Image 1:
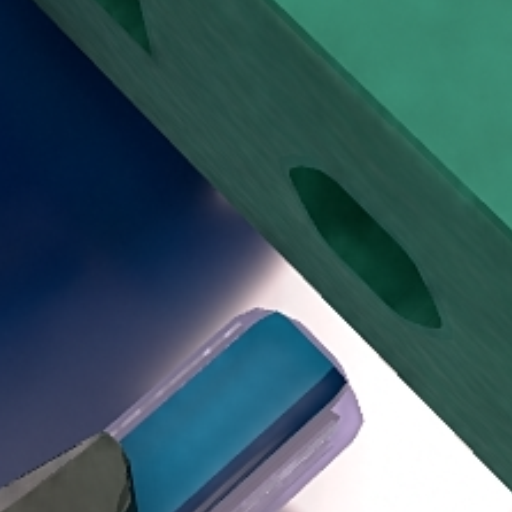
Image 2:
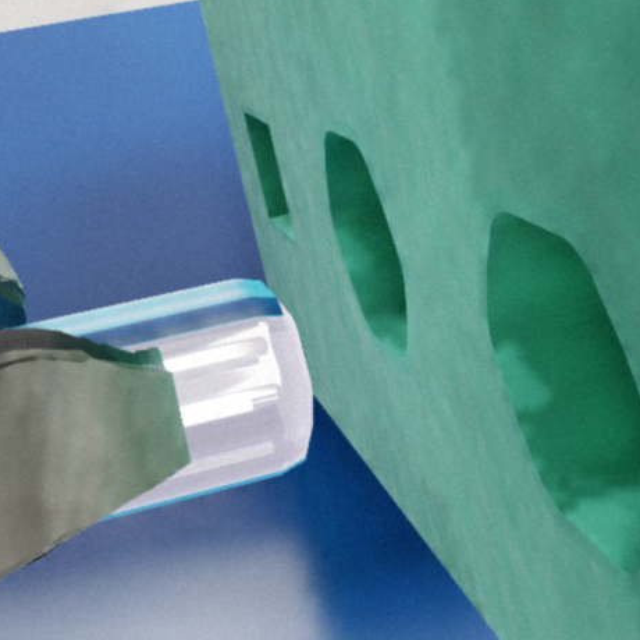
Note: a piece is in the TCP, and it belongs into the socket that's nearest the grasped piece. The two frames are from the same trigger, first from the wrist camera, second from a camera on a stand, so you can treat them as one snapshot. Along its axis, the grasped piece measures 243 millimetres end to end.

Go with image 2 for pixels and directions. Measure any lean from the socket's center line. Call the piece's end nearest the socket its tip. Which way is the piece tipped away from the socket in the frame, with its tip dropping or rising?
dropping
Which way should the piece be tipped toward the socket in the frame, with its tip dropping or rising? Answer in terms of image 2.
rising
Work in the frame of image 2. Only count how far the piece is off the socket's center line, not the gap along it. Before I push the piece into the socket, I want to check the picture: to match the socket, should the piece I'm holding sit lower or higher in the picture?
higher
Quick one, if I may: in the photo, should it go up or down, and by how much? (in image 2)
Up, 11.6 mm
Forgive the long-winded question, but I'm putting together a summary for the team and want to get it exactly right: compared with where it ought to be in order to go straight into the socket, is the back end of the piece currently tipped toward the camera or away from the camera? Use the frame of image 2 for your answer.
Toward
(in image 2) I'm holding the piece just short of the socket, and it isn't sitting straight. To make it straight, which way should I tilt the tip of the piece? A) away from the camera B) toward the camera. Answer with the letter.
B
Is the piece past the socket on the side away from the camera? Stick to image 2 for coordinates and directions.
No
